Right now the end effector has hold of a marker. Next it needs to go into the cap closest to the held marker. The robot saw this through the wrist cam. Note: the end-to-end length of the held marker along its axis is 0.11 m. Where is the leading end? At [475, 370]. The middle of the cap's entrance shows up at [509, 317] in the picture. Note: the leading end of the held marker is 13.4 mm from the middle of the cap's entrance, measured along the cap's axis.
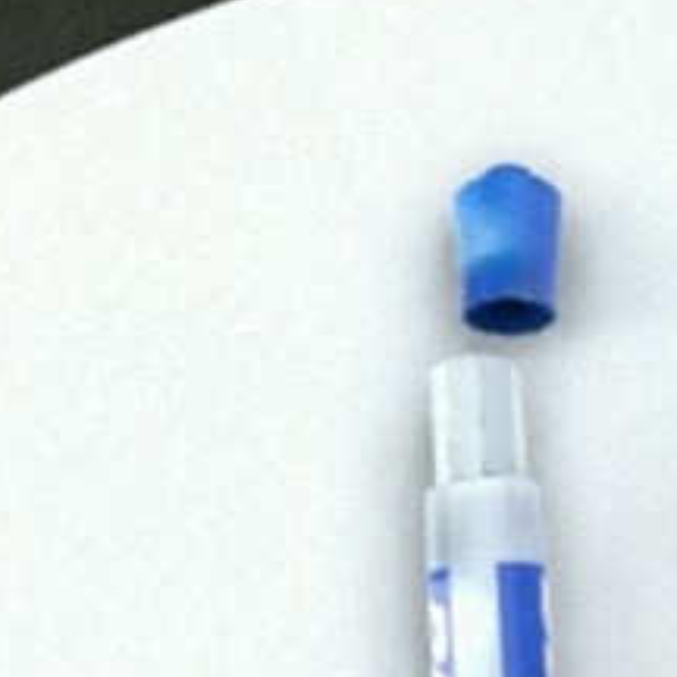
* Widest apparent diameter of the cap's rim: 87 px
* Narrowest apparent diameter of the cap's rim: 36 px
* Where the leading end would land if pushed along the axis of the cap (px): [475, 292]
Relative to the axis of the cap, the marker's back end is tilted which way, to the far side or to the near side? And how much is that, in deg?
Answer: 0.3 deg to the far side
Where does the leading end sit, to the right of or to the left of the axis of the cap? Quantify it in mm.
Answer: 5 mm left
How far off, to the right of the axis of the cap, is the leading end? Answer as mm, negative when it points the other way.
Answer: -5
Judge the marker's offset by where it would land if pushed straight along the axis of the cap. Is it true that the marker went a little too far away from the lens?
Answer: No
